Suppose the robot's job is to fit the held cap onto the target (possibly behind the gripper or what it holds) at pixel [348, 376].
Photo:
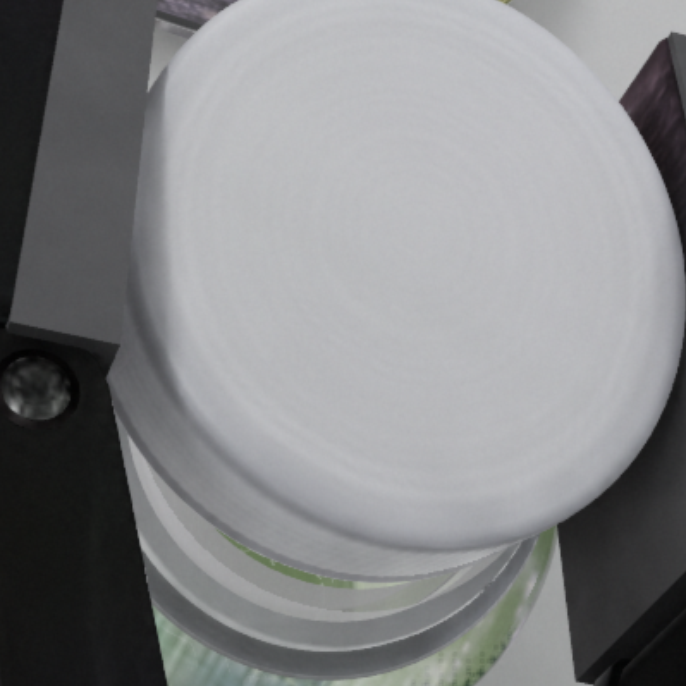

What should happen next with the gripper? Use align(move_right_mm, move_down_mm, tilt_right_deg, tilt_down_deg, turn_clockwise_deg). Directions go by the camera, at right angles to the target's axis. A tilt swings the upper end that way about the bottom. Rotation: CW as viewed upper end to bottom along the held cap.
align(2.3, 2.5, -9, 2, 0)
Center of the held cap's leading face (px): [356, 282]
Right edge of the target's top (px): [564, 379]
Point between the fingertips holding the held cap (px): [362, 84]
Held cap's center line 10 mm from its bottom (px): [406, 239]
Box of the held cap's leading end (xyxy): [80, 27, 616, 582]
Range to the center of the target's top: 13.6 cm
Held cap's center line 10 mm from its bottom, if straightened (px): [382, 243]
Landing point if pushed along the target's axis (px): [318, 343]
